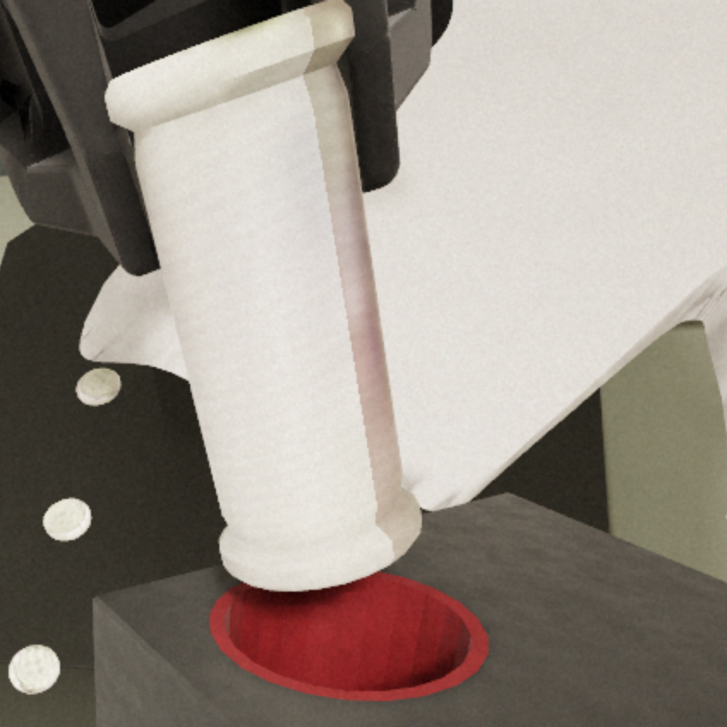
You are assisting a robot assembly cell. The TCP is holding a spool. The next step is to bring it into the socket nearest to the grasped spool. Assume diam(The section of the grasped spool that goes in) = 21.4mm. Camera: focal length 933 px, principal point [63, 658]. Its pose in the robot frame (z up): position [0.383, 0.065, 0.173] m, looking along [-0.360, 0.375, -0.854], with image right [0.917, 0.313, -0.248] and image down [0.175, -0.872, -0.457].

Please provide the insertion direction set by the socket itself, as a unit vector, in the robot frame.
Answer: [0.00, -0.53, -0.85]
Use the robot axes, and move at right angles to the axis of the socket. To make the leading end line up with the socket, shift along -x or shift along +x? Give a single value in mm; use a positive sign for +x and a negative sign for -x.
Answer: 3.7
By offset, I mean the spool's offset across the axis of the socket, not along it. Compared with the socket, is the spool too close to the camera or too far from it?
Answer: Too far
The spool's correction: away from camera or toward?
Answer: Toward the camera.
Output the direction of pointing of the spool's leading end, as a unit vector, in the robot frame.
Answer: [0.25, -0.46, -0.85]
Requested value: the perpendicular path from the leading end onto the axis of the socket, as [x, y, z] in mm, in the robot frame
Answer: [3.7, -0.3, 0.2]
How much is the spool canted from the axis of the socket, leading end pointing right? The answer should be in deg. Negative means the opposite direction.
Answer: 15
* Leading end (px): [320, 546]
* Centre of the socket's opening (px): [344, 625]
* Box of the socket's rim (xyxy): [224, 572, 471, 691]
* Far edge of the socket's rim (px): [349, 573]
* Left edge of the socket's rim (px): [225, 613]
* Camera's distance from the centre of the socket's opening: 11.2 cm
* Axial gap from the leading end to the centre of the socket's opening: 9.2 mm
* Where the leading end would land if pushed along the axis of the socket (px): [312, 618]
